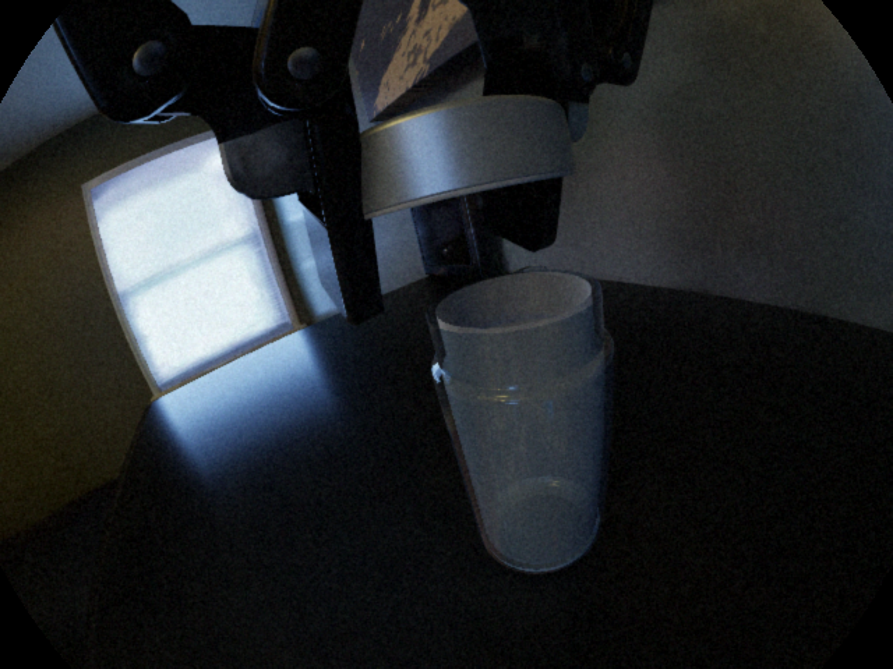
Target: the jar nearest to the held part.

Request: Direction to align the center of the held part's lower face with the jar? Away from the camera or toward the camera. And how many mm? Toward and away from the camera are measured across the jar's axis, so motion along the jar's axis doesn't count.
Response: away, 5 mm
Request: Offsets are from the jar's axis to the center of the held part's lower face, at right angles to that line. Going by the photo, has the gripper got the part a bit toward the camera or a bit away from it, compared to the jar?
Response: A bit toward the camera, 5 mm.
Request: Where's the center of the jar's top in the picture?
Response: (520,340)
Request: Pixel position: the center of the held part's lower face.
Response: (461,194)
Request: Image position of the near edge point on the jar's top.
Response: (532,390)
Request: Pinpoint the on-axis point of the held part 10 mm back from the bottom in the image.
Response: (449,145)
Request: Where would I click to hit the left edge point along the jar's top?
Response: (432,355)
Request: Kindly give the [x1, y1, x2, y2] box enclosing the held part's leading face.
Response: [348, 174, 577, 224]
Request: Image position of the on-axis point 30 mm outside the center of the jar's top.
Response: (496,210)
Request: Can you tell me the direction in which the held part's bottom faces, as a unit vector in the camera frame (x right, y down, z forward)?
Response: [0.23, 0.89, 0.38]
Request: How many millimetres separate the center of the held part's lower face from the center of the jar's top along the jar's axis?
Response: 35 mm
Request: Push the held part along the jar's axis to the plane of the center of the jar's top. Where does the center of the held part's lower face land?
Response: (495,354)
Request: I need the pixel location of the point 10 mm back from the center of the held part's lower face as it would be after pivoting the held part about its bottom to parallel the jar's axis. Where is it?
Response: (450,145)
